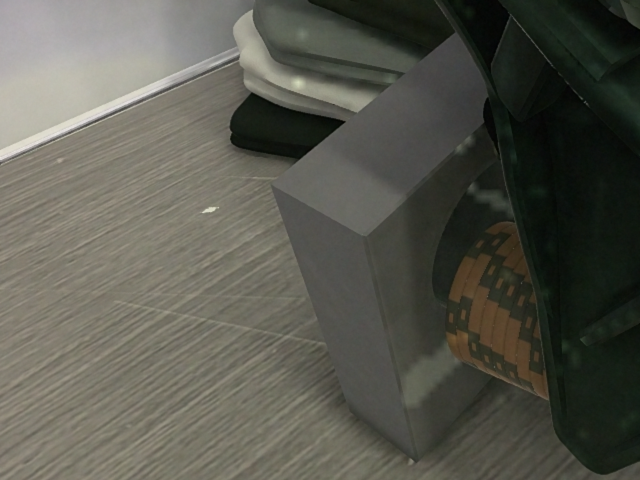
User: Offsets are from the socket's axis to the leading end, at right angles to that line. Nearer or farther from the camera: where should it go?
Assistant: nearer

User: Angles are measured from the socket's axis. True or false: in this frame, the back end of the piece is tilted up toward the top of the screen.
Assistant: True

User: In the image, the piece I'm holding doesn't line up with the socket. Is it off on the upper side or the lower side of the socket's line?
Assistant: lower

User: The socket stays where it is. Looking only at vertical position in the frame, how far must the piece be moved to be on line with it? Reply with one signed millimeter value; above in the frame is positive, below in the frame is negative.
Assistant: +12.9 mm

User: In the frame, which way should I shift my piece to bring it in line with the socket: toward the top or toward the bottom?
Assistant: top

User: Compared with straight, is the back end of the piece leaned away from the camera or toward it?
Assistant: Toward the camera
